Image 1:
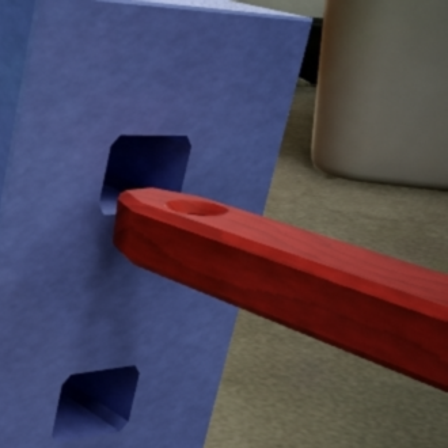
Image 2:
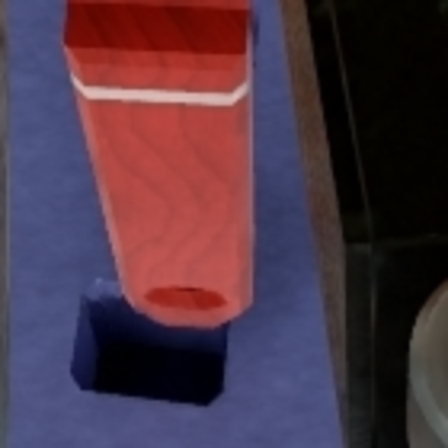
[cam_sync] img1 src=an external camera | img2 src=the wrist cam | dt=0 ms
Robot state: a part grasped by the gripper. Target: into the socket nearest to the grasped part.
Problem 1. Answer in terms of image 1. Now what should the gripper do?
Tilt the part's rear end 3.3 degrees toward the bottom of the picture and 2.2 degrees to the far side, pivoting on its leading end. Turn it 3.4 degrees clockwise, as seen from its rear end. Shift the part 9 mm toward the top of the picture and 3 mm to the far side. Then push it straight in.
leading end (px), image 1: [130, 216]
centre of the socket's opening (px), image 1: [145, 174]
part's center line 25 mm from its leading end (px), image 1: [224, 250]
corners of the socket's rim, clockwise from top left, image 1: [112, 134], [193, 135], [176, 211], [96, 215]
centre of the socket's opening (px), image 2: [150, 341]
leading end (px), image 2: [191, 286]
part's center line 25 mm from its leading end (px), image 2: [185, 237]
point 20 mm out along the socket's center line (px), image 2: [142, 296]
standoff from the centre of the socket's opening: 3 mm
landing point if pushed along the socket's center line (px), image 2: [192, 294]
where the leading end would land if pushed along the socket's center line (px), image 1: [118, 211]
